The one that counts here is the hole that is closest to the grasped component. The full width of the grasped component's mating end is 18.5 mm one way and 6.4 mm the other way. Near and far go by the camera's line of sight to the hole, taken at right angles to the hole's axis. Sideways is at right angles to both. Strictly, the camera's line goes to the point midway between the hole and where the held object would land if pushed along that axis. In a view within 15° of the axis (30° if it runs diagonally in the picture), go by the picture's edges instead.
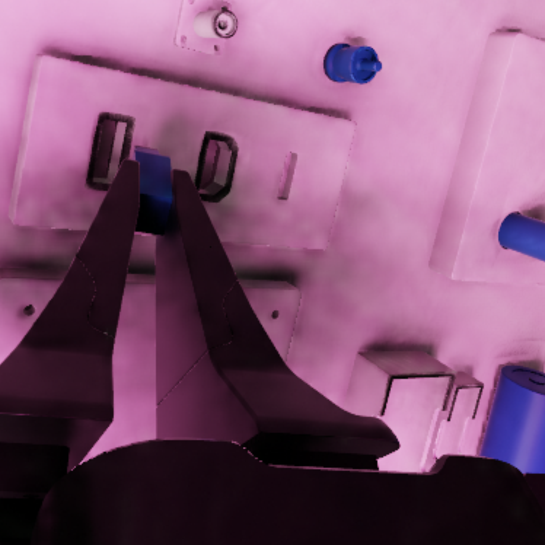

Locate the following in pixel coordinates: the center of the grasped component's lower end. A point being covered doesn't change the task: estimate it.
(138, 178)
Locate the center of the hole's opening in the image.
(110, 152)
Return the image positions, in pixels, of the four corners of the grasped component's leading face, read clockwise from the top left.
(134, 144), (157, 149), (142, 211), (120, 207)
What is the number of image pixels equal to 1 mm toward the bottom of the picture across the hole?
3.3
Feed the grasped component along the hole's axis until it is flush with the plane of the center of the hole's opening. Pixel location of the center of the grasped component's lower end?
(115, 164)
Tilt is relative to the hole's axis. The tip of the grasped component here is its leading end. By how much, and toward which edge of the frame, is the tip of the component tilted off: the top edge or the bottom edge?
12° toward the top edge
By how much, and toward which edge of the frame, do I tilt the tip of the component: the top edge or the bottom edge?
12° toward the bottom edge
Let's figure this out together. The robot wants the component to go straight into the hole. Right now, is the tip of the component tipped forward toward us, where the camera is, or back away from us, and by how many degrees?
Back away from us, 9 degrees.
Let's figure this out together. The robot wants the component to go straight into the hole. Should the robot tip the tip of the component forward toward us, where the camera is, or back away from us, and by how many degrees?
Forward toward us, 9 degrees.
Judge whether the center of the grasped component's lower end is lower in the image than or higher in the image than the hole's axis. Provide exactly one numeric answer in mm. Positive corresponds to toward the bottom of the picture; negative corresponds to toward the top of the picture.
2
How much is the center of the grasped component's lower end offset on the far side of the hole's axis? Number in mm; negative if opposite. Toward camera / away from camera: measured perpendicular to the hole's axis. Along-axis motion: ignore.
4
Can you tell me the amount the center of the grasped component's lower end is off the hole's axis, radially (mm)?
4 mm
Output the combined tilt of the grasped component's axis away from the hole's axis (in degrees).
15 deg
